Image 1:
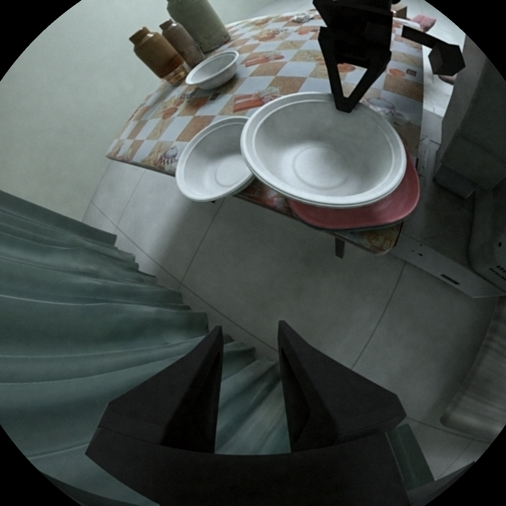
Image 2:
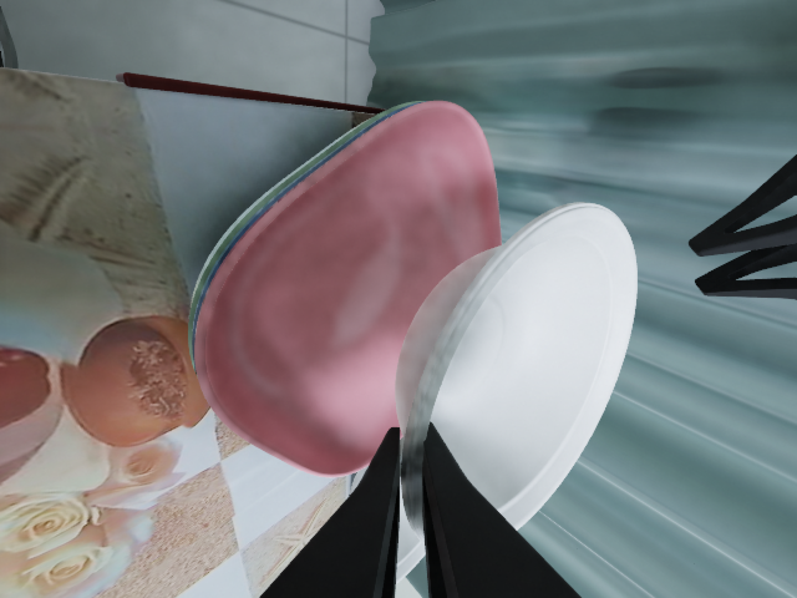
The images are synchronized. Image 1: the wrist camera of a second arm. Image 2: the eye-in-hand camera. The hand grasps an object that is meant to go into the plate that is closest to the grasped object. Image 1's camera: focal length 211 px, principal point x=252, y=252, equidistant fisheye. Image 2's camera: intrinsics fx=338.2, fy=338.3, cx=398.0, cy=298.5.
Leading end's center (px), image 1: x=322, y=165
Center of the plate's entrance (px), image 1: x=349, y=161
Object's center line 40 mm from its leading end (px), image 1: x=325, y=135
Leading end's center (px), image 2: x=464, y=347
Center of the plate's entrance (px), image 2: x=408, y=315
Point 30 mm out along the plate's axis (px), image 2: x=466, y=347
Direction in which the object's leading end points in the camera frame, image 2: [-0.60, -0.28, 0.75]
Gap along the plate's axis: 15.5 mm
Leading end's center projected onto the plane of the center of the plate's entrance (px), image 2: x=439, y=333
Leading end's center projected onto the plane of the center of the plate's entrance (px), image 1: x=323, y=174
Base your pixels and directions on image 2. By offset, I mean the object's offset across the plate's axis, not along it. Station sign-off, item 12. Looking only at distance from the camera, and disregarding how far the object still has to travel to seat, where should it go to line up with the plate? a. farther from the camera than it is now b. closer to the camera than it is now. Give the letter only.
b
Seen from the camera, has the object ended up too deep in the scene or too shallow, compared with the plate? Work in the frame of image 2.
Too deep
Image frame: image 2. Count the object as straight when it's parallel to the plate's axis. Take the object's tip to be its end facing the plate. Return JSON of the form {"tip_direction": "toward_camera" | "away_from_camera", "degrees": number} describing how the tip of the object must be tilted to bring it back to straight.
{"tip_direction": "toward_camera", "degrees": 12}
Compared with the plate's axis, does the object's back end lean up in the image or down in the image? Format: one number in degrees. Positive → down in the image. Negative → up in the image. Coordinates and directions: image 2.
-1
